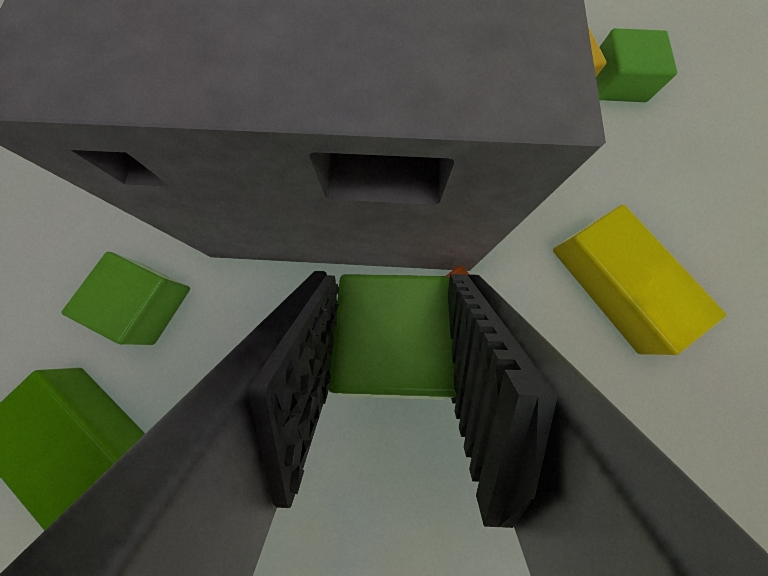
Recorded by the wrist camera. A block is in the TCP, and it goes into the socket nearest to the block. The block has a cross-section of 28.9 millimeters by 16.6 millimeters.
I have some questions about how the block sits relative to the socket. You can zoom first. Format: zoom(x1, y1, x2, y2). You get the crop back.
zoom(210, 100, 550, 440)
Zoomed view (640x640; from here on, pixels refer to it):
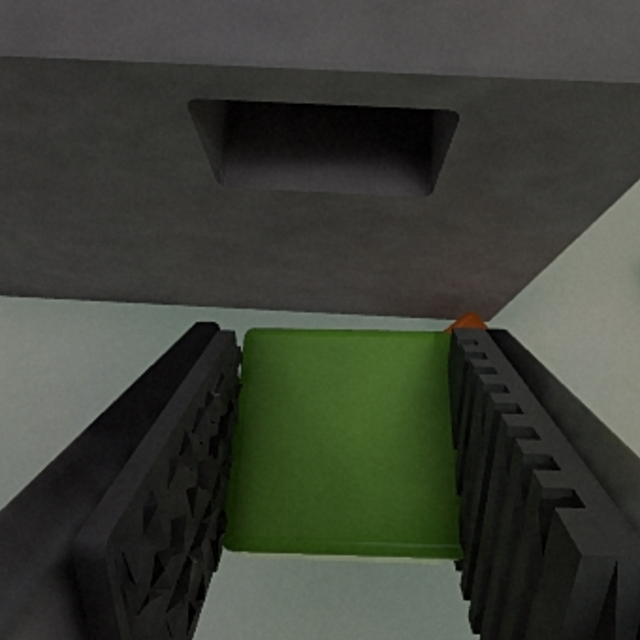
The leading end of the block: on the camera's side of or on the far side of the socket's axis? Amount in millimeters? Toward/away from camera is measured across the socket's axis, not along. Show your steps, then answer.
Leading end at [348, 351], socket at [323, 154]
Gap along the axis ≈ 20.0 mm
Pushed straight in, it lands at [354, 229]
Its miss has a component of 72.4 px away from the camera
Scale that way ≈ 3.77 px/mm
Offset = 72.4 / 3.77 = 19.2 mm
So: Far side, 19.2 mm
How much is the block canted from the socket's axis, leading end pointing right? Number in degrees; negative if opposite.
-1
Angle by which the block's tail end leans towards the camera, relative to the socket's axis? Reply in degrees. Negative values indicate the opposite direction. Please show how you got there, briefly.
If it were straight, the block would be seen about 77° from end-on
It's seen about 65° from end-on
Its tail end leans 77 - 65 = 12° towards the camera, so its leading end points away from the camera
So: 12
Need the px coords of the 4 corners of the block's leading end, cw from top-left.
[243, 323], [456, 328], [435, 374], [260, 371]
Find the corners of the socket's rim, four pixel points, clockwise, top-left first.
[183, 97], [462, 110], [430, 197], [219, 187]
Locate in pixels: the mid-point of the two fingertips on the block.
[347, 407]
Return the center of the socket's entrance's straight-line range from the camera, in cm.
6.6 cm
